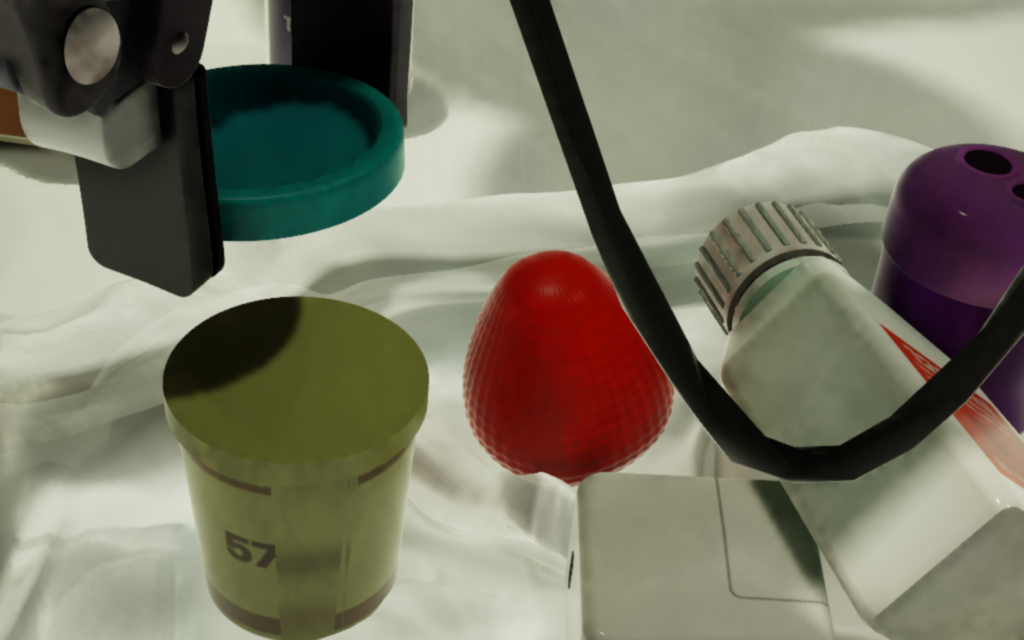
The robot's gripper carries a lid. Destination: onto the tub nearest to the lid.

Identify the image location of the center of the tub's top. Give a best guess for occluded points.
x=297, y=373
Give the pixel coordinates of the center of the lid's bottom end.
x=258, y=165
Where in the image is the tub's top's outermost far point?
x=294, y=295
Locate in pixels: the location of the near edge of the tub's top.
x=301, y=463
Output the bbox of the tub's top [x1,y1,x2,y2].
[165, 297, 427, 460]
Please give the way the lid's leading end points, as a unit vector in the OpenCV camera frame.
[-0.01, 0.82, 0.58]
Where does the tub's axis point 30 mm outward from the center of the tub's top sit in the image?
x=294, y=229
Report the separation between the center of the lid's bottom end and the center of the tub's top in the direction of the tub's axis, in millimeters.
31 mm
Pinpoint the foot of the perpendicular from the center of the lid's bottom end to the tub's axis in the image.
x=294, y=225
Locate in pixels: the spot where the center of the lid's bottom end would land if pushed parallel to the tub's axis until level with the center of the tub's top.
x=264, y=309
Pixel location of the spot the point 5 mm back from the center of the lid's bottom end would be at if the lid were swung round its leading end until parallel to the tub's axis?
x=257, y=139
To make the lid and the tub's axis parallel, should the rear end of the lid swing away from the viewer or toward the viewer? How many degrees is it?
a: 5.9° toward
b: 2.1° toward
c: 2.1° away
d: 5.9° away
b
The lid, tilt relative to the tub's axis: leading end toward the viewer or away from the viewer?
toward
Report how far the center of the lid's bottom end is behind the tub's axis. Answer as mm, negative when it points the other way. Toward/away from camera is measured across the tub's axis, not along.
19
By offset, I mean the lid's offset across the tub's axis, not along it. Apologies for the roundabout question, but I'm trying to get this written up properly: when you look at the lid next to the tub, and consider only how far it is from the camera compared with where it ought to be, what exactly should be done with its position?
Move it closer to the camera
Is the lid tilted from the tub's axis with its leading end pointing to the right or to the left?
right
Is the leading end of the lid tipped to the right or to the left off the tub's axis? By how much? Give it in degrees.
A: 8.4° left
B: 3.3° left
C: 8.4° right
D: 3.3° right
D
